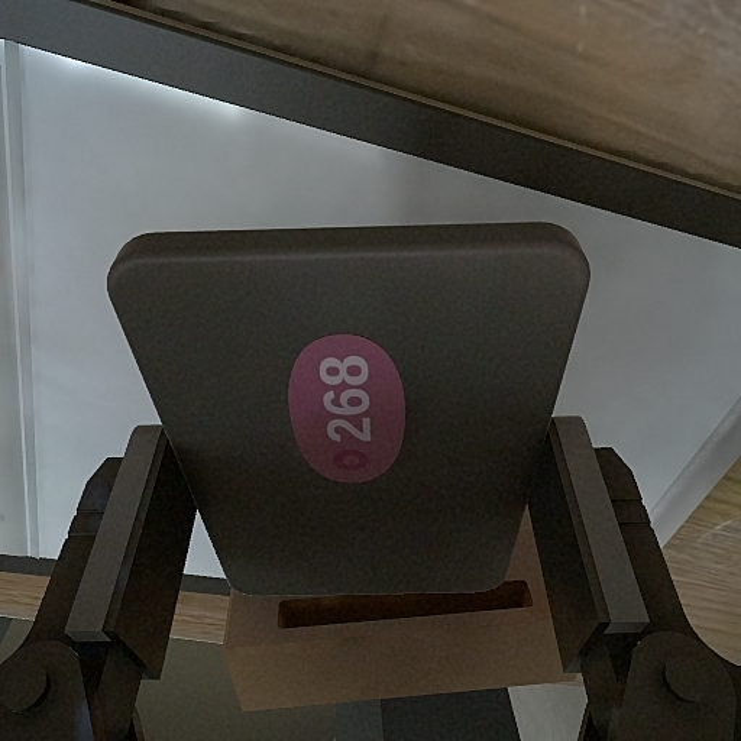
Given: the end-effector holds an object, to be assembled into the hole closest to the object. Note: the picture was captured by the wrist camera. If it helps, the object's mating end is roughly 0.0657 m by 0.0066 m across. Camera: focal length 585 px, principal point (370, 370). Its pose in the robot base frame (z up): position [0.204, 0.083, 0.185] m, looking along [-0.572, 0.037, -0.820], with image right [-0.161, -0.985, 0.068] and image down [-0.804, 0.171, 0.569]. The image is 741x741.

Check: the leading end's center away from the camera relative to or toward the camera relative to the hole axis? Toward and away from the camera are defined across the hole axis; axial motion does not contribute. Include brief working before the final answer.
Leading end at (368, 583), hole at (404, 603)
Gap along the axis ≈ 14.5 mm
Pushed straight in, it lands at (370, 617)
Its miss has a component of 12.4 px toward the camera
Scale that way ≈ 3.46 px/mm
Offset = 12.4 / 3.46 = 3.6 mm
Answer: Toward
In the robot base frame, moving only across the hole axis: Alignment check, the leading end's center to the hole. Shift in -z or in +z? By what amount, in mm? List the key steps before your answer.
Move right ≈ 9.1 mm, along [-0.12, -0.99, 0.05]
Move away from the camera ≈ 3.6 mm, along [-0.01, -0.05, -1.00]
z: 9.1 × 0.05 + 3.6 × -1.0 = -3.1 mm
Answer: 3.1 mm -z
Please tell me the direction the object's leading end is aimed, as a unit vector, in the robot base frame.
[-0.98, 0.12, -0.16]
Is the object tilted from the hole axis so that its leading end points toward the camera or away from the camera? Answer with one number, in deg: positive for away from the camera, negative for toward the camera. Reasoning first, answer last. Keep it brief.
Leading end at (368, 583)
50 mm back along its center line: (359, 459)
If it were straight, that would be at (356, 428)
The difference has a component of 28.4 px toward the camera
At about 3.51 px/mm, that's 28.4 / 3.51 = 8.1 mm
Its rear end leans asin(8.1 / 50) = 9° that way, so its leading end points away from the camera
Answer: 9
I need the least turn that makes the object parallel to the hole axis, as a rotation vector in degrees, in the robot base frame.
[1, 9, 0]
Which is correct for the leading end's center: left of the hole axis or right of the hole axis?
Left
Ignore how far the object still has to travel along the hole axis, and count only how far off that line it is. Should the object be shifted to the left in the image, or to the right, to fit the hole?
It should be shifted to the right.
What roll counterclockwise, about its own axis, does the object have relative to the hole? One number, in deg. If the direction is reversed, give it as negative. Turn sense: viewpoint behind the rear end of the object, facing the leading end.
-4
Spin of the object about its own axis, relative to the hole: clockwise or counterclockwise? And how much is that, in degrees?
4° clockwise
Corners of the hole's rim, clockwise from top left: (278, 600), (525, 579), (535, 606), (276, 629)
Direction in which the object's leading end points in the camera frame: [0.03, 0.72, 0.70]
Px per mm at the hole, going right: 3.8
